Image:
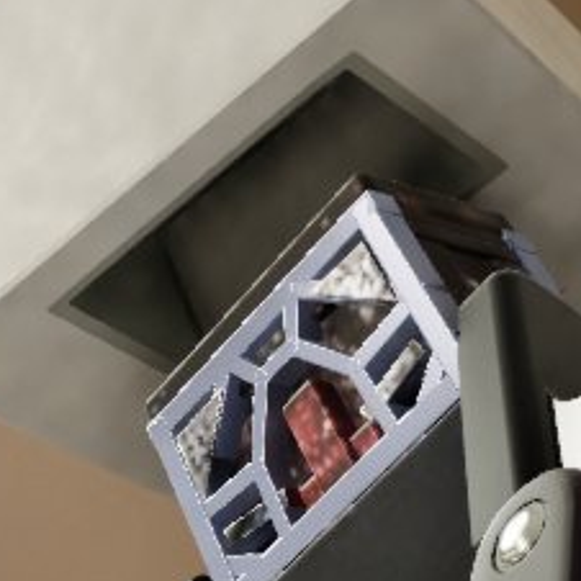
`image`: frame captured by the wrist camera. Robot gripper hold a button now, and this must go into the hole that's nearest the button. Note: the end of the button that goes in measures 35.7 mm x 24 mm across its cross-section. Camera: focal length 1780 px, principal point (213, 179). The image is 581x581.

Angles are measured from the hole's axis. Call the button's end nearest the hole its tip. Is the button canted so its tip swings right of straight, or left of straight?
Left
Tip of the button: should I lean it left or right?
Right.
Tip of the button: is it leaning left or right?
Left.
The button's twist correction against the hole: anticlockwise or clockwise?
The twist correction is clockwise.
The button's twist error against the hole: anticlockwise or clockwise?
The twist error is anticlockwise.
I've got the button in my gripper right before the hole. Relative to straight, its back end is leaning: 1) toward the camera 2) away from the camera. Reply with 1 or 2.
2
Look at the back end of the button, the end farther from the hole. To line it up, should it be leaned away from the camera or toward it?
Toward it
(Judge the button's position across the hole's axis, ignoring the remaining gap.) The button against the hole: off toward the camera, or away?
away
